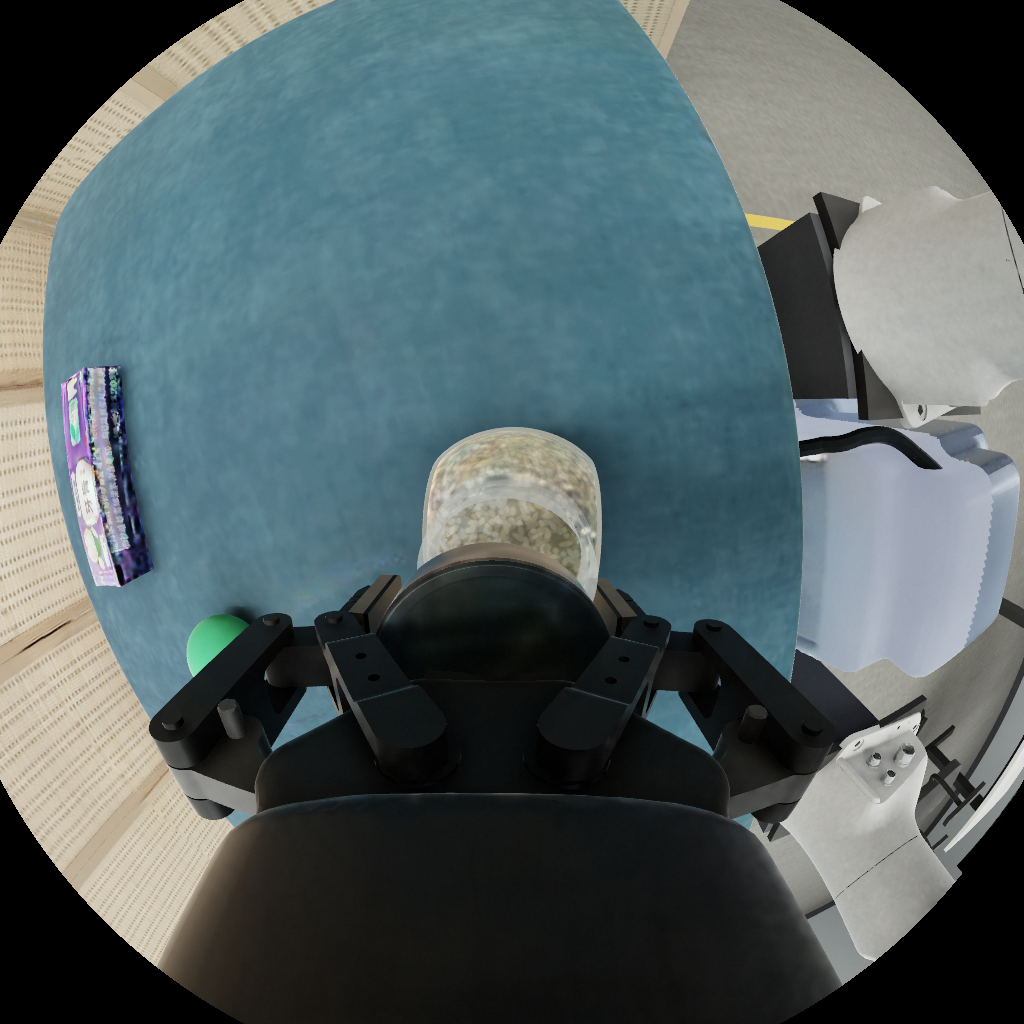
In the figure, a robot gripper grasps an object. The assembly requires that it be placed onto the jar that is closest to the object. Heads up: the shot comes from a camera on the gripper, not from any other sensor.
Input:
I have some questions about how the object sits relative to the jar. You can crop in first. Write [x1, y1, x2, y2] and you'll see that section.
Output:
[250, 390, 660, 800]
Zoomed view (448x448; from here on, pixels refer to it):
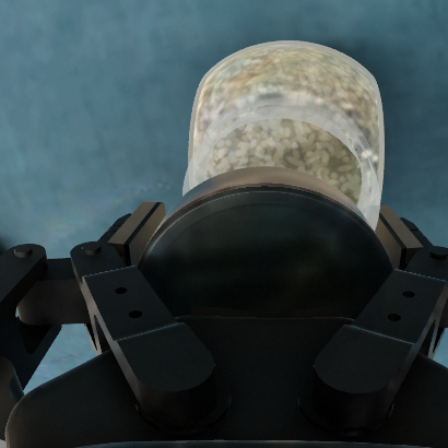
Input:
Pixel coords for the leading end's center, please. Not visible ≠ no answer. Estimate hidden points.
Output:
(265, 280)
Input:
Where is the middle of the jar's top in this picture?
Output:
(280, 207)
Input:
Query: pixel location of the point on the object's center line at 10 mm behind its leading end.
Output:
(265, 296)
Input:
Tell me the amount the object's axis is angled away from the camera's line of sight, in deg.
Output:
26
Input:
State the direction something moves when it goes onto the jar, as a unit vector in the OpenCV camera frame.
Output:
[0.04, -0.23, 0.97]
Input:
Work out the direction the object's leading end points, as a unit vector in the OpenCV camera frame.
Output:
[-0.05, -0.12, 0.99]
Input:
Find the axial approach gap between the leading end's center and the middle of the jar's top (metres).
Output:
0.0170
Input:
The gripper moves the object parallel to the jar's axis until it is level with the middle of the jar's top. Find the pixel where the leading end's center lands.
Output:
(269, 251)
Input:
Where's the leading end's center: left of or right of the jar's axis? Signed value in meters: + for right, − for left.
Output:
-0.0012
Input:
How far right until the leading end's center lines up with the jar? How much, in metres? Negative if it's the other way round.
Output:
0.0012
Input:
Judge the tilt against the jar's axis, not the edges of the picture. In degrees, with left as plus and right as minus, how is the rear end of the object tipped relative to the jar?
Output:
-4°
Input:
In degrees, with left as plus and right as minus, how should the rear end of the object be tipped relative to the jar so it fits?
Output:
+4°
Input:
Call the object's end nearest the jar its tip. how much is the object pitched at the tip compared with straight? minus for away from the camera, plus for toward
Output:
-7°
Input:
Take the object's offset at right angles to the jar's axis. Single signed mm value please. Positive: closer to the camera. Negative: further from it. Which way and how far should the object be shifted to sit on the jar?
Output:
15.6
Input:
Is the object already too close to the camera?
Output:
No
